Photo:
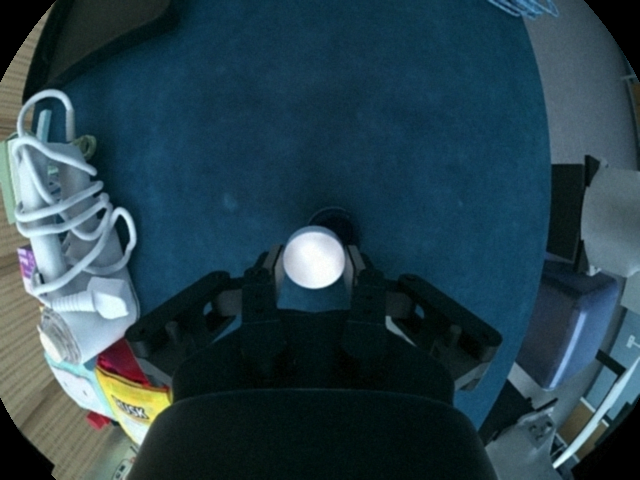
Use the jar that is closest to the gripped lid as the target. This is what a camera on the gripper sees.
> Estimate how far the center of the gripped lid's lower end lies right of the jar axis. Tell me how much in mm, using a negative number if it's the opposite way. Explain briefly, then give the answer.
Leading end at (314, 254), jar at (335, 240)
Gap along the axis ≈ 3.6 mm
Pushed straight on, it lands at (314, 252)
Its miss has a component of 21.2 px left
Scale that way ≈ 1.46 px/mm
Offset = 21.2 / 1.46 = 14.5 mm
So: -14.5

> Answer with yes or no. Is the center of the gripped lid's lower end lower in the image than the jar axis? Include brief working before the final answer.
Leading end at (314, 254), jar at (335, 240)
Gap along the axis ≈ 3.6 mm
Pushed straight on, it lands at (314, 252)
Its miss has a component of 12.5 px down in the image
Scale that way ≈ 1.42 px/mm
Offset = 12.5 / 1.42 = 8.8 mm
So: yes

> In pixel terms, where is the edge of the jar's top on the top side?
(335, 213)

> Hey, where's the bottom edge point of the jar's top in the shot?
(335, 265)

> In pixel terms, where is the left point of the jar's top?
(308, 240)

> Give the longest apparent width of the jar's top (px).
53 px

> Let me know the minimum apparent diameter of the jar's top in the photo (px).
50 px

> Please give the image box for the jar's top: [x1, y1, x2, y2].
[309, 214, 361, 265]

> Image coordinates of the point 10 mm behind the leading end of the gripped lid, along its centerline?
(314, 260)

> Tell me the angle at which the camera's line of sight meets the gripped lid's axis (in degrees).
22 degrees

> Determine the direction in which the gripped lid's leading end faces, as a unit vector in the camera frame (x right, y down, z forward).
[-0.01, -0.33, 0.94]
